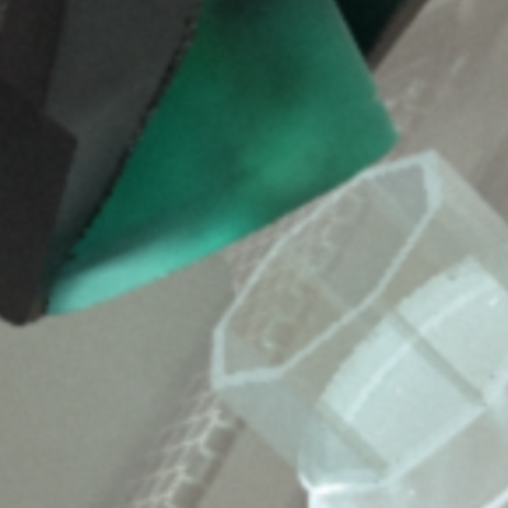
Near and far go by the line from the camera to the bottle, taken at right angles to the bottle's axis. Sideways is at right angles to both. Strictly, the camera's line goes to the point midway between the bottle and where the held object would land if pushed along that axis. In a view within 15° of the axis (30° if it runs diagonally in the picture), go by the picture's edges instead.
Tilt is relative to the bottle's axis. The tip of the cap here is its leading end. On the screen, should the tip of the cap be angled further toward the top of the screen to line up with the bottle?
Yes

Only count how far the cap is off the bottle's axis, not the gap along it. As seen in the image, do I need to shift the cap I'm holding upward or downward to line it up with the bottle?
upward

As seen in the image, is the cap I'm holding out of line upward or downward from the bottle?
downward

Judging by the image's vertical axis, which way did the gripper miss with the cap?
Down

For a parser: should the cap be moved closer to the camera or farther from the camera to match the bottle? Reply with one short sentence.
It should be moved closer to the camera.

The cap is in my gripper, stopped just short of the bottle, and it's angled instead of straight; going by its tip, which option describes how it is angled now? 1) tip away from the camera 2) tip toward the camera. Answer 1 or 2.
2

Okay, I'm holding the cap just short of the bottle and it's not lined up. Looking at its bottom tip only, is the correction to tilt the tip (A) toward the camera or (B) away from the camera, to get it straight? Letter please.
B

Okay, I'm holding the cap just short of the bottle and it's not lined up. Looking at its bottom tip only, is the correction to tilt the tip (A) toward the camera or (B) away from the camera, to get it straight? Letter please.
B
